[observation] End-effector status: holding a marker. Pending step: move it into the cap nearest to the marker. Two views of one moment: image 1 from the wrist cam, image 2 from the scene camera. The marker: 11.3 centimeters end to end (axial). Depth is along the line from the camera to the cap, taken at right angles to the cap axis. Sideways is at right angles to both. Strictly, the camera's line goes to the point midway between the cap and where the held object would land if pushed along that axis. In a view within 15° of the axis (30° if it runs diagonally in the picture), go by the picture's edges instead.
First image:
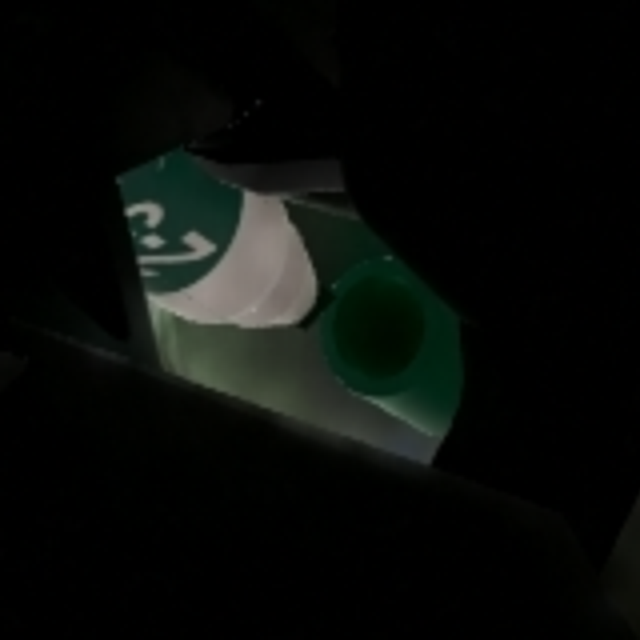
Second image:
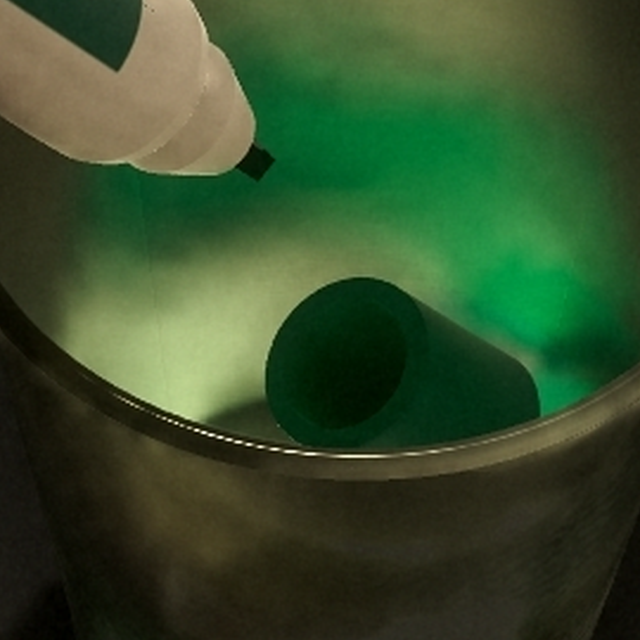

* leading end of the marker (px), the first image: (320, 306)
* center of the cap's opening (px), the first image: (378, 326)
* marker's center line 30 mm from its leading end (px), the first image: (178, 207)
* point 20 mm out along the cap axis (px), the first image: (297, 282)
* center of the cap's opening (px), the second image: (344, 363)
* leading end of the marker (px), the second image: (258, 160)
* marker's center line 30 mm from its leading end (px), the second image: (56, 26)
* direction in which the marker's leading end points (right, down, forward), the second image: [0.54, 0.32, 0.78]
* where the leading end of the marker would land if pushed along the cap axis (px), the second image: (416, 279)
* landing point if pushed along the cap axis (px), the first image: (440, 370)

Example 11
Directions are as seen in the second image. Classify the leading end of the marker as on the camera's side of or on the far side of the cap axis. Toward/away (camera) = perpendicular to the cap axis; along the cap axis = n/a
camera's side

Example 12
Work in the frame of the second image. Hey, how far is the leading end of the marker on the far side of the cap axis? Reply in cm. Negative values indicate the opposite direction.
-0.1

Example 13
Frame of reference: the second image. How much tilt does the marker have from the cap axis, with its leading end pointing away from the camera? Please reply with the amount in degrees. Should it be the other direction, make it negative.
-4

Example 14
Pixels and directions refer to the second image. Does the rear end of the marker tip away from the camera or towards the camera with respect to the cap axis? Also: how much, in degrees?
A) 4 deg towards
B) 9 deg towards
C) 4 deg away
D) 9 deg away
C

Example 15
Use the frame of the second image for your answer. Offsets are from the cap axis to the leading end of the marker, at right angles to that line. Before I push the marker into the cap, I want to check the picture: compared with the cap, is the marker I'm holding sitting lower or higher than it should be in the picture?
higher

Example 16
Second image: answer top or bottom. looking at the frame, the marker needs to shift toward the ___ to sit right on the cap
bottom
